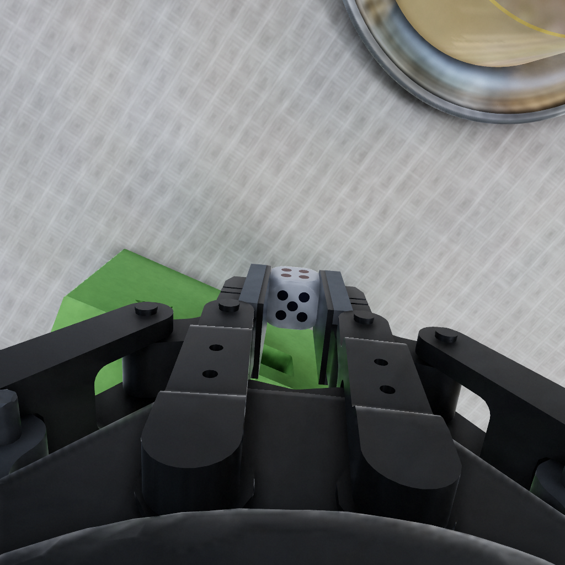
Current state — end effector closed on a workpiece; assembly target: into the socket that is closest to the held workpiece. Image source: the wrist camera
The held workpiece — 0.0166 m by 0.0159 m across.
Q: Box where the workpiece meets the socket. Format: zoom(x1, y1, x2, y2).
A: zoom(220, 250, 400, 430)
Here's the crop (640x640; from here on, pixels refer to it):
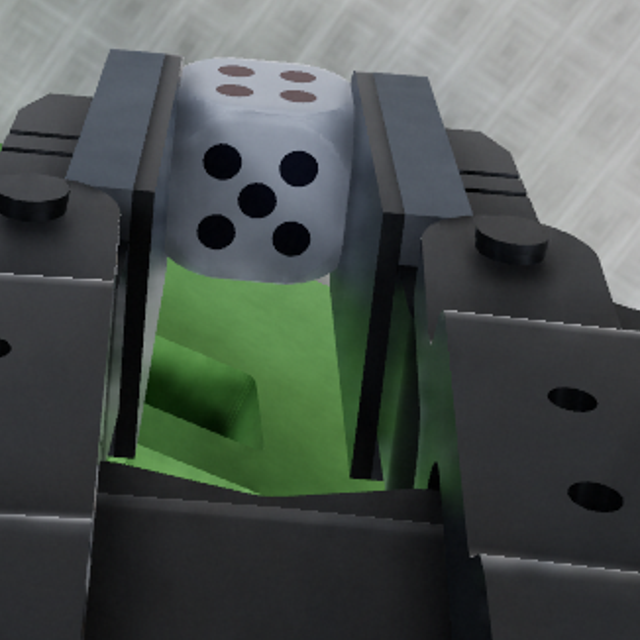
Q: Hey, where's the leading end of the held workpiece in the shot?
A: [250, 250]
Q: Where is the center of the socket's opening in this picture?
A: [181, 380]
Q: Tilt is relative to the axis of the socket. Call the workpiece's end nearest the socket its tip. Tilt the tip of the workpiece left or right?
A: Left
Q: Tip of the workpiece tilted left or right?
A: Right
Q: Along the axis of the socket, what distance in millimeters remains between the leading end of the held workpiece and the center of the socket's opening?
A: 16.5 mm
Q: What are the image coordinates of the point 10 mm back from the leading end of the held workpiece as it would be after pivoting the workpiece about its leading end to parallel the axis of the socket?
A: [297, 158]
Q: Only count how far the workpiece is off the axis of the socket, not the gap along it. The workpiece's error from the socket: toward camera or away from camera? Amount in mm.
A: Toward camera, 3.7 mm.
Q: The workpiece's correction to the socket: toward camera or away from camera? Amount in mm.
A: Away from camera, 3.7 mm.
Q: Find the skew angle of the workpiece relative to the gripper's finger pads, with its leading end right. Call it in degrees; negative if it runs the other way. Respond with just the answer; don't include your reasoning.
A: 0.0
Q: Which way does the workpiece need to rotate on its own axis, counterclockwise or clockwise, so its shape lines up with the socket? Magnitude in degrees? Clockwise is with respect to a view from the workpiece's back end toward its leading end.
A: 3.6° counterclockwise
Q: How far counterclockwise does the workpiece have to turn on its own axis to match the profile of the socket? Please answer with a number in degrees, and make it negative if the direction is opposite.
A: 3.6
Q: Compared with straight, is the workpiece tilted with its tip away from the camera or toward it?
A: It's tilted with its tip away from the camera.
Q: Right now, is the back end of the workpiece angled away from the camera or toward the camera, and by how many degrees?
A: Toward the camera, 7.5 degrees
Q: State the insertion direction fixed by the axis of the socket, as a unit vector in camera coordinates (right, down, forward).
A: [-0.43, 0.87, 0.25]
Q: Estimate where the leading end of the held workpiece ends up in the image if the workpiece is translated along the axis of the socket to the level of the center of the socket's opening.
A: [175, 394]
